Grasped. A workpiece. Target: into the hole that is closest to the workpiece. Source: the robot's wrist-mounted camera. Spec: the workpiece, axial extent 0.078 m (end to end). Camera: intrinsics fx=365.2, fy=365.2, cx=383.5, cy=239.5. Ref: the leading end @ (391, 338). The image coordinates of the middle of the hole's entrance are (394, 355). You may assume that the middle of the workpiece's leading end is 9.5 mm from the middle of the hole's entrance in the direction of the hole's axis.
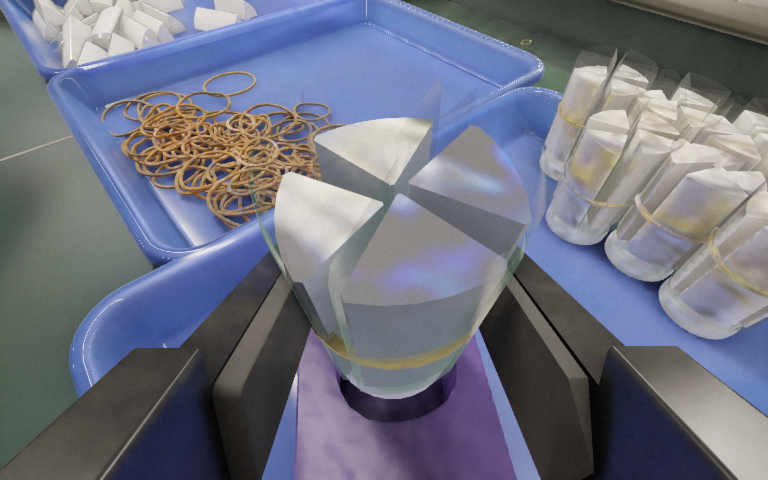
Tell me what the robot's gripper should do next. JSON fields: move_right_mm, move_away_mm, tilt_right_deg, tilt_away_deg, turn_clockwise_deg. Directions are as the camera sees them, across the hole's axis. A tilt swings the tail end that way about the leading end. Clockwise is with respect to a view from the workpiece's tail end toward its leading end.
{"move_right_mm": 1.4, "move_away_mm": -1.7, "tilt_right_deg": 1, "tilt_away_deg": 5, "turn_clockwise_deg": 0}
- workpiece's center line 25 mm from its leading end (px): (392, 305)
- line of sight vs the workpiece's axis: 19.3°
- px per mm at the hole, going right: 3.0
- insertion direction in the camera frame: [-0.02, 0.64, 0.77]
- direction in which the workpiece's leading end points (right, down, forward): [0.01, 0.56, 0.83]
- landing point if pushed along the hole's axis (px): (390, 350)
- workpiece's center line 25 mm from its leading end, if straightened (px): (394, 297)
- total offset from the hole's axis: 2 mm
